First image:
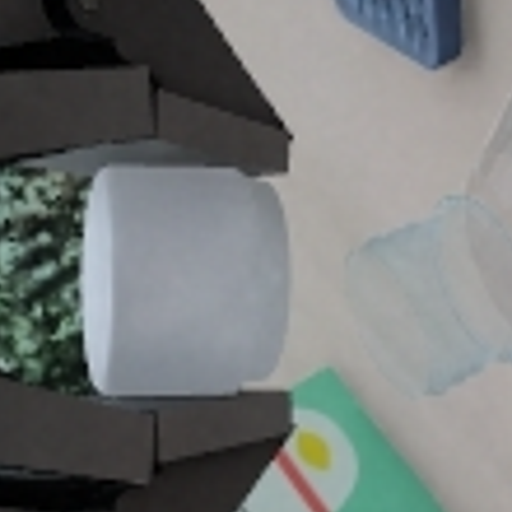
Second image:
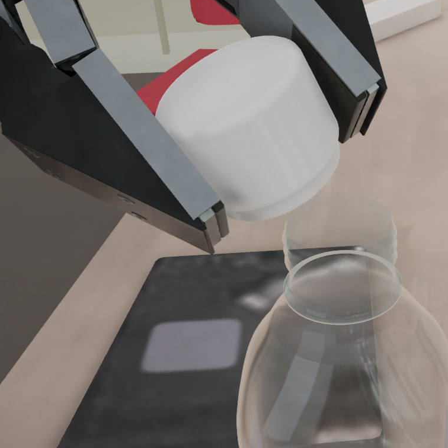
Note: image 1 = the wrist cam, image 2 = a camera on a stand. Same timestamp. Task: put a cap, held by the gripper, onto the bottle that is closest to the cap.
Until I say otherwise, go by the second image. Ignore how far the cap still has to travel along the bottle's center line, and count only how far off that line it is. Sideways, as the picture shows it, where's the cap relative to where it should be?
Too far left
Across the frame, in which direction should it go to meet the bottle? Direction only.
right
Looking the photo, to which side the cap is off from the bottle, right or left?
Left
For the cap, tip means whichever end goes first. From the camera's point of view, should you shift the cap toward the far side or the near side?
The far side
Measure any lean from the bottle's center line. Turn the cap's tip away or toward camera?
toward
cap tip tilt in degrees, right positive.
20
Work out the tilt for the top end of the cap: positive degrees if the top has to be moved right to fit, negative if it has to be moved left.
+20°
